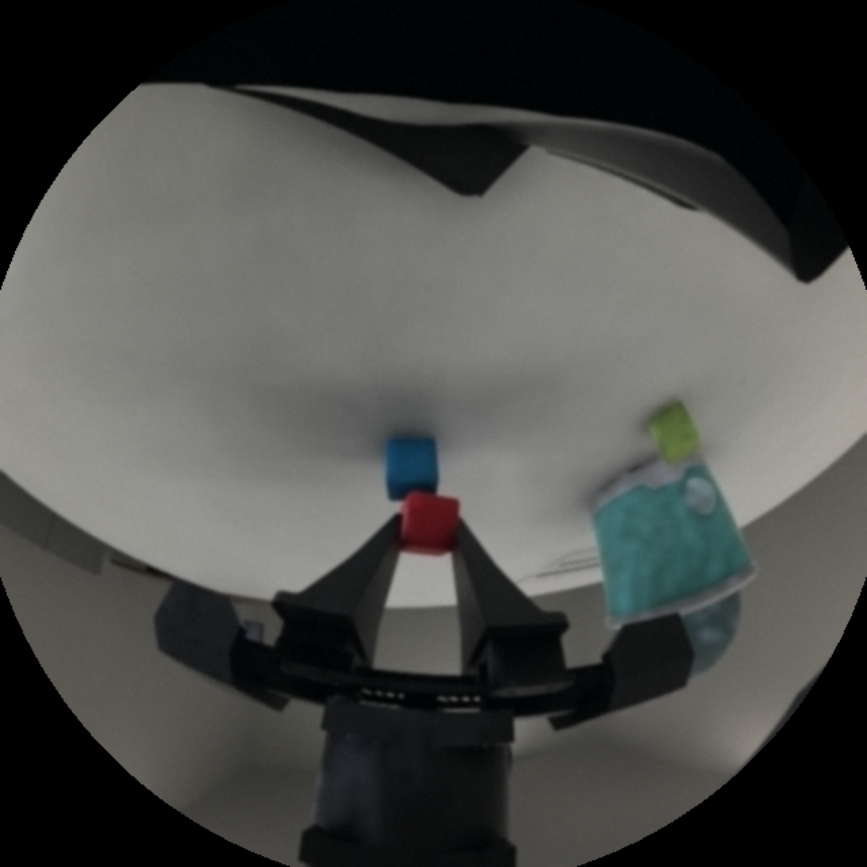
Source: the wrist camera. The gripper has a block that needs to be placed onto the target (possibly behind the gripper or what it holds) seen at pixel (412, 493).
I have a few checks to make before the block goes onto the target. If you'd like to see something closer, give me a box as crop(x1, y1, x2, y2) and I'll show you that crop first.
crop(360, 430, 520, 590)
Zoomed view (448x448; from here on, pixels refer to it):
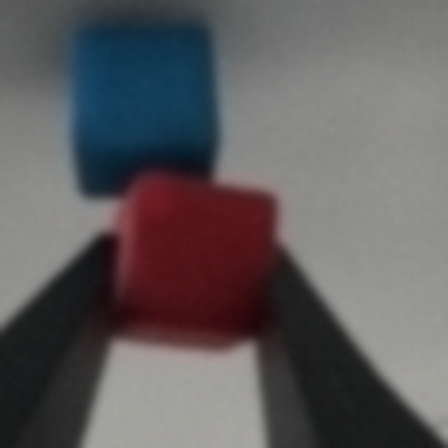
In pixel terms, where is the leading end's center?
(193, 199)
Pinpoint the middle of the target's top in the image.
(146, 177)
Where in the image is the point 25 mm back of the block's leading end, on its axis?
(182, 334)
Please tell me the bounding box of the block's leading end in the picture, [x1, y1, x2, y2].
[113, 166, 282, 226]
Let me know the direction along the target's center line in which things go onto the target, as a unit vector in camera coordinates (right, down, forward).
[-0.06, -0.81, 0.58]
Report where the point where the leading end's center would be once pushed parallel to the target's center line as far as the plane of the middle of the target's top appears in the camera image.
(191, 175)
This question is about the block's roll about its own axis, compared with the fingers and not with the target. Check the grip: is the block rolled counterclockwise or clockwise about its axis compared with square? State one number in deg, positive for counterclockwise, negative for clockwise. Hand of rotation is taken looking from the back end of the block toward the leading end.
-15
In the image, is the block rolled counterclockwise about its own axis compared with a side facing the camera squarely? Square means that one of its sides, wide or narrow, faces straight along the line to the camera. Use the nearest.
No
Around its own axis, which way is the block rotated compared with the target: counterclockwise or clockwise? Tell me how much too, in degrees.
Clockwise, 13 deg
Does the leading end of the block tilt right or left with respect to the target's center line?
Right
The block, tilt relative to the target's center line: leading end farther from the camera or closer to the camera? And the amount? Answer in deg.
Closer, 5 deg
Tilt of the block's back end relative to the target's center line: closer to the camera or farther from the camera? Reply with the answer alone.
Farther
